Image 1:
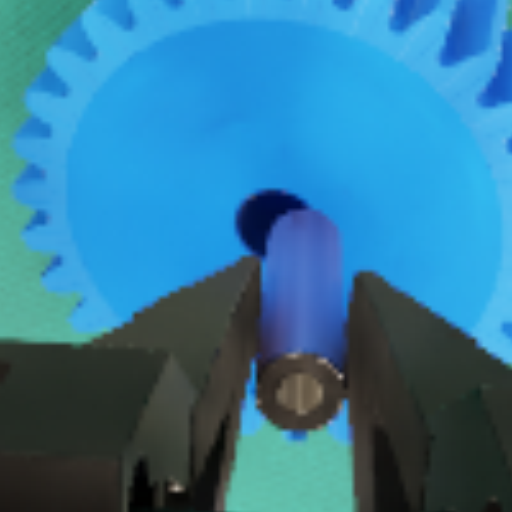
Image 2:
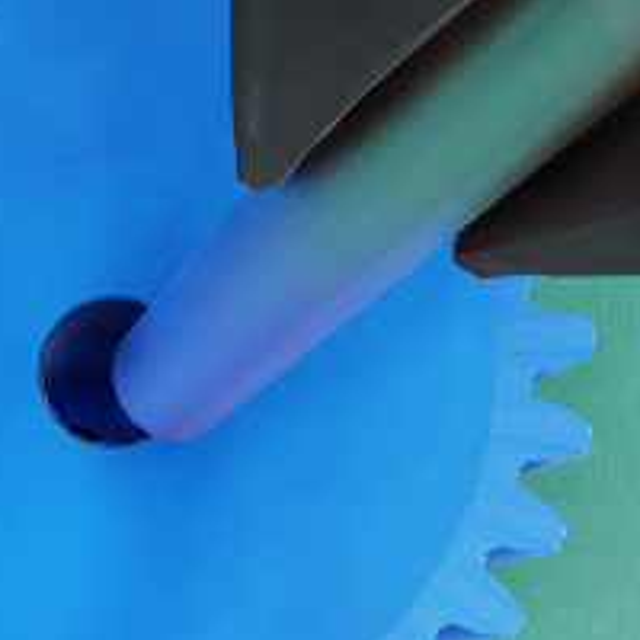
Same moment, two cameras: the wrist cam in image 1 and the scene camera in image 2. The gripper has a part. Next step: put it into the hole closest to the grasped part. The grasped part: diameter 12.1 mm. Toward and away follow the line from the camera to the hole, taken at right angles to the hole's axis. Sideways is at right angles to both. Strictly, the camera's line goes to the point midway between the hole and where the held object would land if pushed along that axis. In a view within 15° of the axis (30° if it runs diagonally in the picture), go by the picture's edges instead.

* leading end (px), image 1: [304, 241]

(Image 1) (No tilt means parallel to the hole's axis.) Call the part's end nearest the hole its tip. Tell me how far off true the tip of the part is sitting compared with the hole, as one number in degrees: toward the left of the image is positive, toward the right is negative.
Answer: 7°

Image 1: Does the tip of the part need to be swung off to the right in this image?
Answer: Yes.
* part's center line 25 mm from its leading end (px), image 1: [302, 303]
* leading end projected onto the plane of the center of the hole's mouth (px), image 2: [163, 390]
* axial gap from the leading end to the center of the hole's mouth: 3.0 mm
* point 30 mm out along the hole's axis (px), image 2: [178, 229]
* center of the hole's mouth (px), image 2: [112, 371]
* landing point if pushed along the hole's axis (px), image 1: [308, 232]
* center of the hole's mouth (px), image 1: [277, 227]

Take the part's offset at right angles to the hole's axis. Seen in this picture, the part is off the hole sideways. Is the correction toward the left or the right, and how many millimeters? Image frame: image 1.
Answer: Toward the left, 5.2 mm
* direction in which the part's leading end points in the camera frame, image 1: [0.05, -0.45, 0.89]
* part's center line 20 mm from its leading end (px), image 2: [284, 268]

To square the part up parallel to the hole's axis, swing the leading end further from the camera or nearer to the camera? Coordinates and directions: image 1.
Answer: nearer

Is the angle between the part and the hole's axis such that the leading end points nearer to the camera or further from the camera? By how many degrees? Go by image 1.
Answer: 14° further
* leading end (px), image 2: [169, 381]
